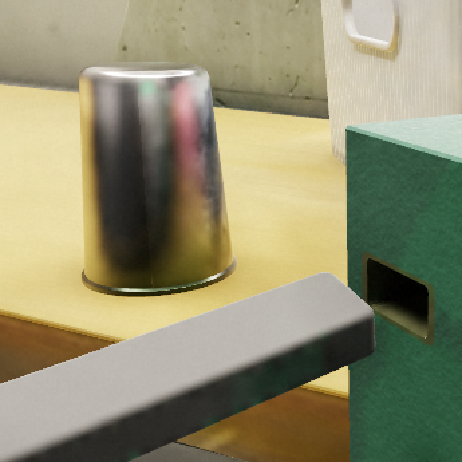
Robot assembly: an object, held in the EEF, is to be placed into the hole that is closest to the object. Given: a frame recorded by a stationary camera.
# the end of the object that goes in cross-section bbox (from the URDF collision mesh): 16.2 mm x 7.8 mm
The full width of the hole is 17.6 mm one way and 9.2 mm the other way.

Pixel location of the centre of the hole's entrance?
(396,296)

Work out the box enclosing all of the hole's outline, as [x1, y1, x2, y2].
[367, 256, 428, 340]

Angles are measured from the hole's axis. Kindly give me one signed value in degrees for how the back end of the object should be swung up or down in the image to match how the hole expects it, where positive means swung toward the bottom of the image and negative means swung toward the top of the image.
-5°

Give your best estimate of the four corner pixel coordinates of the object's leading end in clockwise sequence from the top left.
(328,267), (381,306), (383,349), (331,308)

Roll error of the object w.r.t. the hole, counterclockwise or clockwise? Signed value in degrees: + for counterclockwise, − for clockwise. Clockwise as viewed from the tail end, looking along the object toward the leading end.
-6

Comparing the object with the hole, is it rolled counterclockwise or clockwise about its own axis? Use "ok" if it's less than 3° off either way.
clockwise

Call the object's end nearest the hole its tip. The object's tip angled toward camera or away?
toward

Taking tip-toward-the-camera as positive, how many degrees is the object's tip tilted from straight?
4 degrees

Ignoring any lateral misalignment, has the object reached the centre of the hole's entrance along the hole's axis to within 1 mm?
no

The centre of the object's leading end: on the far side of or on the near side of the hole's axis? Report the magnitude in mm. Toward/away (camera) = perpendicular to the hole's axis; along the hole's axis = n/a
near side, 1.6 mm

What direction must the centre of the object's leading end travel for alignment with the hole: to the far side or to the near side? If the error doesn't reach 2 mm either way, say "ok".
ok

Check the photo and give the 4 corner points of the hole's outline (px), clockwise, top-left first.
(367,256), (428,287), (427,340), (367,305)

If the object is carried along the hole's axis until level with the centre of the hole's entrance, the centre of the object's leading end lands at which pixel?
(400,294)

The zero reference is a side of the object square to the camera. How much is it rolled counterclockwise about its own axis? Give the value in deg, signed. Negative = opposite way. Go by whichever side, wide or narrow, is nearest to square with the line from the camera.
-35

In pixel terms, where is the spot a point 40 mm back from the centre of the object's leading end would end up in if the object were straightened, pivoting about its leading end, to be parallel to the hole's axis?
(80,384)
